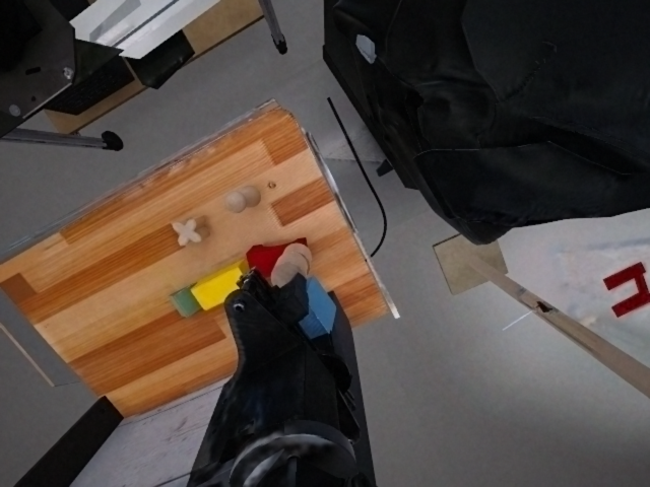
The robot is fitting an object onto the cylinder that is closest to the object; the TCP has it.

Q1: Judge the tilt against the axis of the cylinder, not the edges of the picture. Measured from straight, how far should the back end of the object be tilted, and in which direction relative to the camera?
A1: 11°, toward the camera
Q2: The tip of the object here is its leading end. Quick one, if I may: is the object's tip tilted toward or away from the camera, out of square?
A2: Toward
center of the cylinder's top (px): [288, 278]
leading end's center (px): [308, 298]
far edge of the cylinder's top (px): [284, 294]
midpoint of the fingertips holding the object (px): [304, 306]
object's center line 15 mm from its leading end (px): [303, 311]
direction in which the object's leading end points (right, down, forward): [0.16, -0.41, 0.90]
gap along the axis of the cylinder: 33 mm
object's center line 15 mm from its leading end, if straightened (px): [307, 308]
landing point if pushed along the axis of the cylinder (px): [310, 280]
